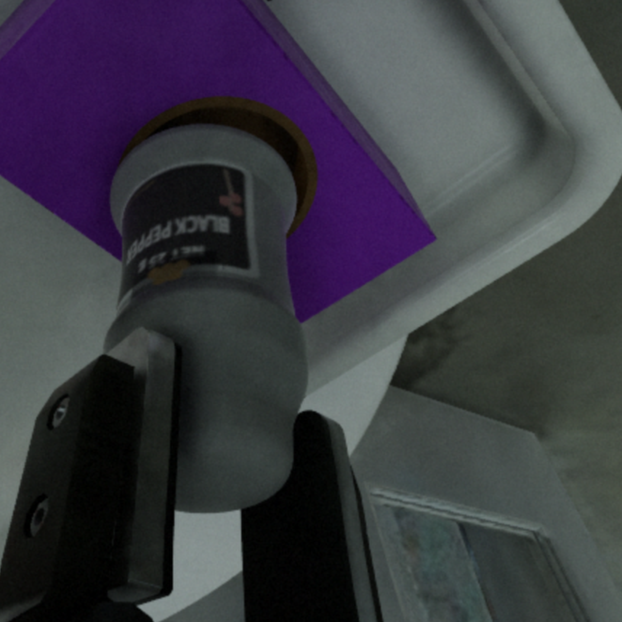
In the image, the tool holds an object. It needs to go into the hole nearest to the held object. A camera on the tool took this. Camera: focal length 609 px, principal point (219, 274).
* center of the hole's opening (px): (217, 191)
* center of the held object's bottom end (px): (203, 200)
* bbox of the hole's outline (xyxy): [125, 106, 307, 260]
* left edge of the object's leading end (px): (113, 209)
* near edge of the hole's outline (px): (205, 107)
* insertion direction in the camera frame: [-0.10, -0.67, 0.73]
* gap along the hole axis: 4.3 mm
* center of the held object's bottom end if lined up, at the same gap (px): (219, 201)
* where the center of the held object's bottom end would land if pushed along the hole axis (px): (202, 190)
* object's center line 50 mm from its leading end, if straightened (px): (226, 362)
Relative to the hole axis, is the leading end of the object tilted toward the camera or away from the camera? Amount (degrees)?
toward, 4°
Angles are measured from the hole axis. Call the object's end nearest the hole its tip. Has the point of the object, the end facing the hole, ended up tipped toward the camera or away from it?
Toward the camera
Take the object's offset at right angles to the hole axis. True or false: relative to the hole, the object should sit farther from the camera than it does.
True
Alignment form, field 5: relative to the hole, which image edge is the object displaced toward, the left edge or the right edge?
Left edge
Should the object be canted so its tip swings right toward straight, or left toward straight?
Left
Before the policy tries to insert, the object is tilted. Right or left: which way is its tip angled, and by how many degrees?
Right, 5 degrees
